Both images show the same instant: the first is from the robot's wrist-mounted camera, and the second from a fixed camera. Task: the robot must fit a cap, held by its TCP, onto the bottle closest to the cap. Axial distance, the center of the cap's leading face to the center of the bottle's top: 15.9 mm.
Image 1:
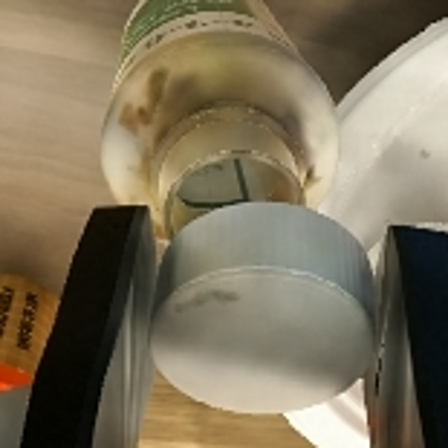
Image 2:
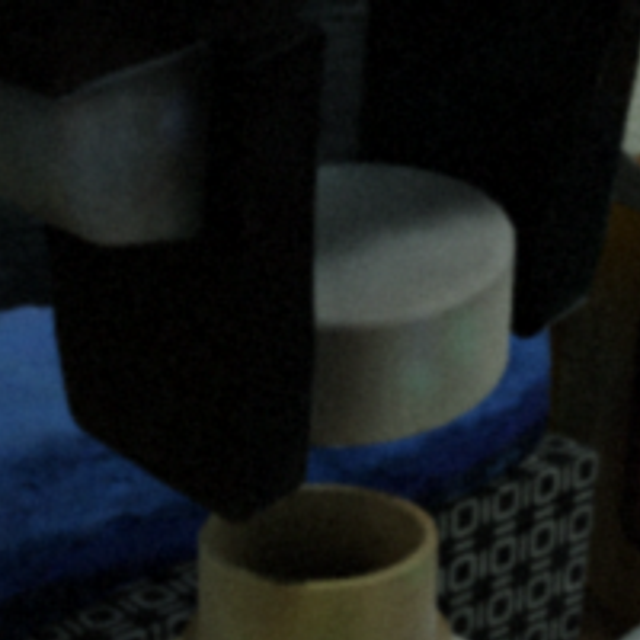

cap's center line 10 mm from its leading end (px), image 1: (262, 345)
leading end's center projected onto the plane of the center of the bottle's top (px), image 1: (249, 219)
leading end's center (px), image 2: (339, 355)
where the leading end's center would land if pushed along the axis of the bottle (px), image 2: (337, 525)
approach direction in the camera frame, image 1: [-0.13, -0.64, 0.75]
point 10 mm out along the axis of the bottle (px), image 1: (243, 254)
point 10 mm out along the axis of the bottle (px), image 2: (316, 427)
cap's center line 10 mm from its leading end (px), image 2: (341, 247)
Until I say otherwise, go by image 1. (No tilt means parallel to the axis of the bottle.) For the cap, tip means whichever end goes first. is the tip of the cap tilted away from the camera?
no
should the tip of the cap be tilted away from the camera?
yes
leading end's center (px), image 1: (265, 284)
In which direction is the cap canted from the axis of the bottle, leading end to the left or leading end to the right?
right
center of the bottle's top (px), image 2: (315, 531)
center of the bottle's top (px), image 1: (235, 216)
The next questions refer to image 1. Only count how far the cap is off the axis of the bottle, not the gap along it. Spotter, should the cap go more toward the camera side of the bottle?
Yes
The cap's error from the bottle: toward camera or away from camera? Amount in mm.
Away from camera, 1.1 mm.
